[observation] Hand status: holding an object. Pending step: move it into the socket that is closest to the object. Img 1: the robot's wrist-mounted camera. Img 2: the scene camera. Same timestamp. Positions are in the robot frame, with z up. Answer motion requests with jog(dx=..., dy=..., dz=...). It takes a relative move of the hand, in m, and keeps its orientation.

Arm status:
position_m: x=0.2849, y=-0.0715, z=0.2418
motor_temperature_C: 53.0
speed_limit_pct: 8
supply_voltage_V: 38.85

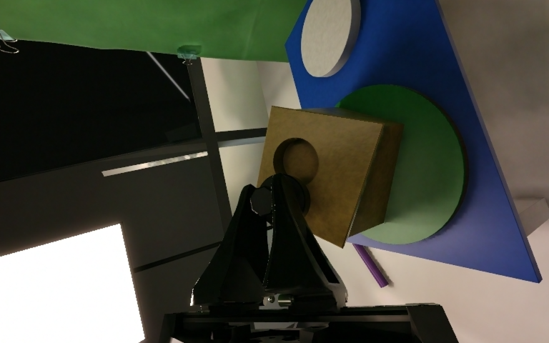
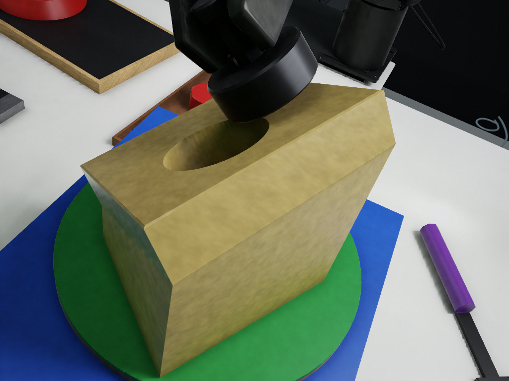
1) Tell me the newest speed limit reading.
8%

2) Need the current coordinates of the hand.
x=0.2849, y=-0.0715, z=0.2418
